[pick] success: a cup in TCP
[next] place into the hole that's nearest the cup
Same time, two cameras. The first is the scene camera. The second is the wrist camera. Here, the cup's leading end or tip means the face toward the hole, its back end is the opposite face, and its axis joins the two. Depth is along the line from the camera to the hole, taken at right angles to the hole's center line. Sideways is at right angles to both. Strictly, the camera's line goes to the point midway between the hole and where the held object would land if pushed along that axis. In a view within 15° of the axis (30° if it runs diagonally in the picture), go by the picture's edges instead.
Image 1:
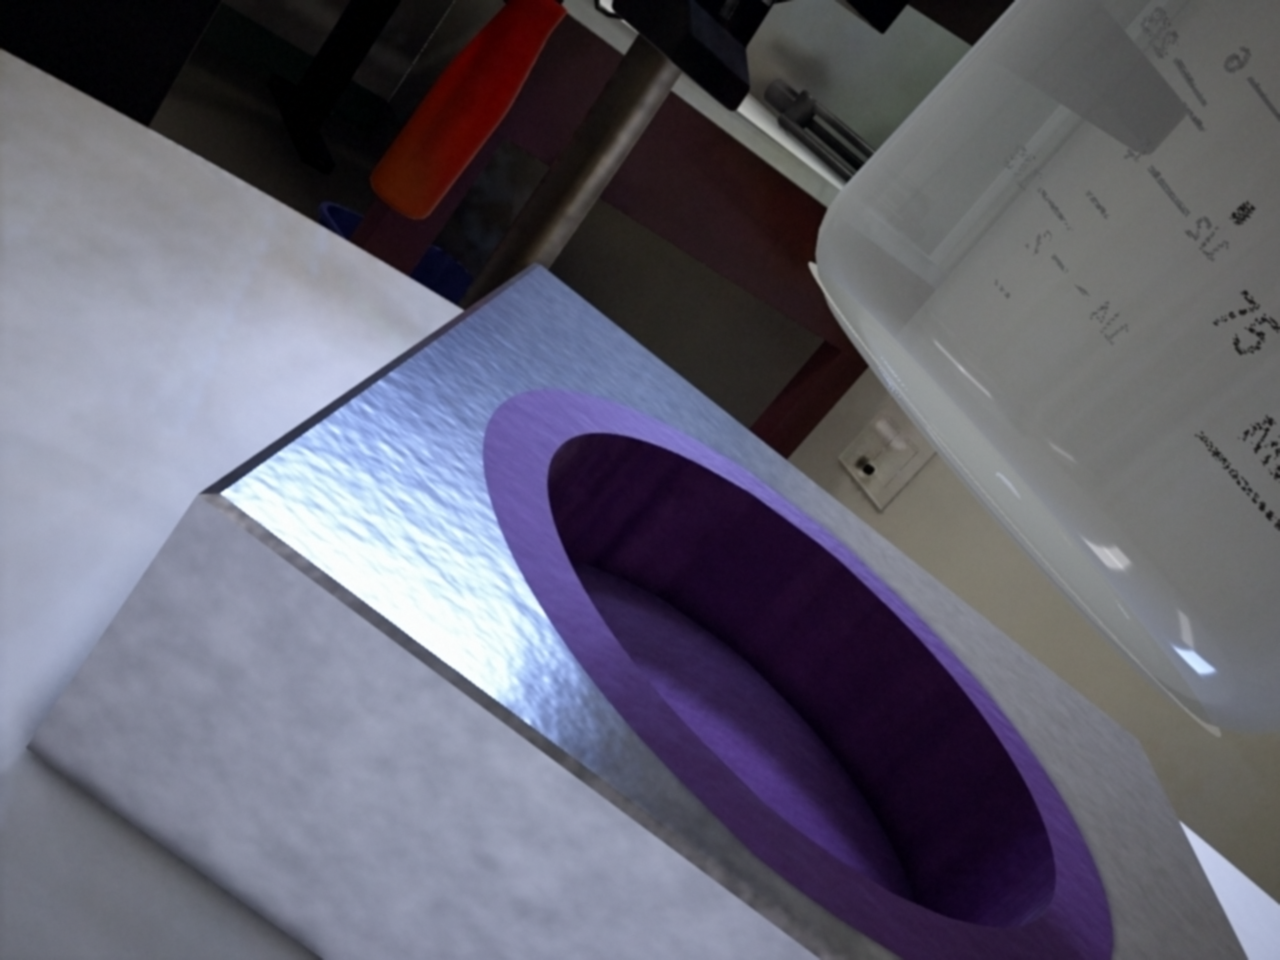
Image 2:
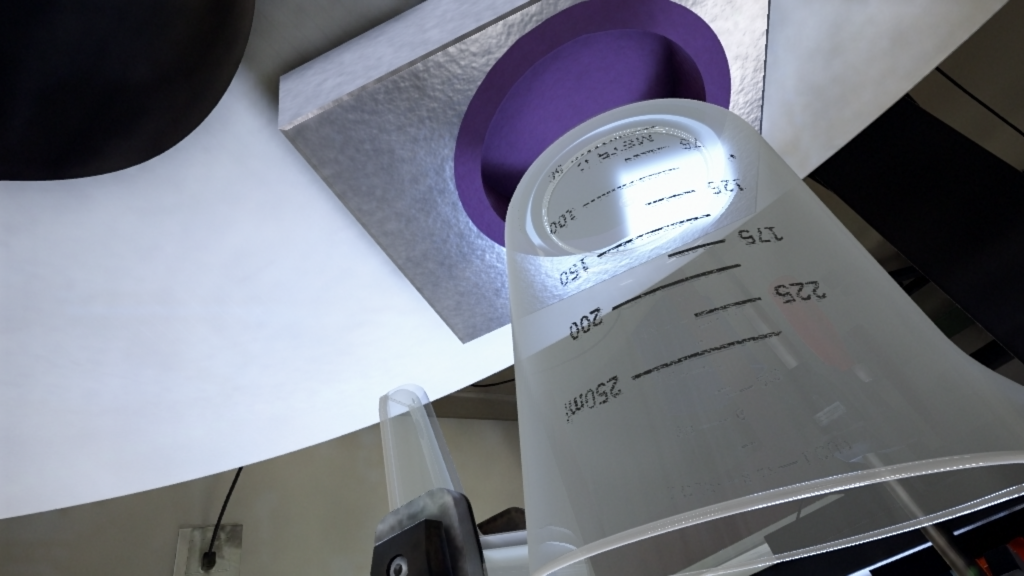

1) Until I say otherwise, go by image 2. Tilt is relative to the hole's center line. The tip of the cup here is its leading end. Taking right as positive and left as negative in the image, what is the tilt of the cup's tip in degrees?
9°
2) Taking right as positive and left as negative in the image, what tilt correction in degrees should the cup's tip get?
-9°
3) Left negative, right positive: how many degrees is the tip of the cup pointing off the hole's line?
9°
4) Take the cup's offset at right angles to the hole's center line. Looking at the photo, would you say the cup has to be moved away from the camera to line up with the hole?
Yes
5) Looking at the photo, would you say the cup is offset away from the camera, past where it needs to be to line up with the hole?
No
